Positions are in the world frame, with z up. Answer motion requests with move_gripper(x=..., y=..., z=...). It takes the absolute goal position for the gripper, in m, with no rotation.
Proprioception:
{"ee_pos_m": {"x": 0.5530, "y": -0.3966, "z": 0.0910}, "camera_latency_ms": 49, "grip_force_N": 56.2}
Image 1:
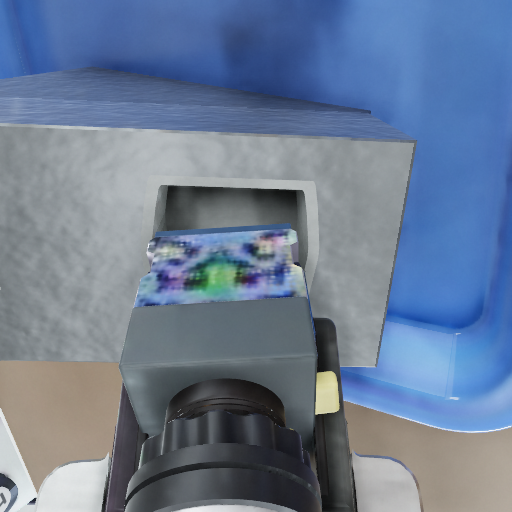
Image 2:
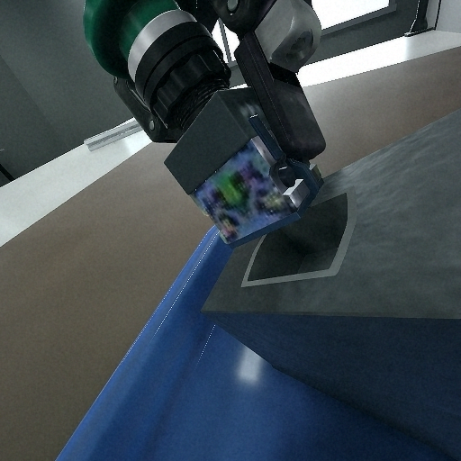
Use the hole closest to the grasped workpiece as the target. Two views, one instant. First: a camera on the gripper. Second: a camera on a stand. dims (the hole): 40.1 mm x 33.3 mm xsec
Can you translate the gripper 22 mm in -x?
move_gripper(x=0.5310, y=-0.3966, z=0.0910)
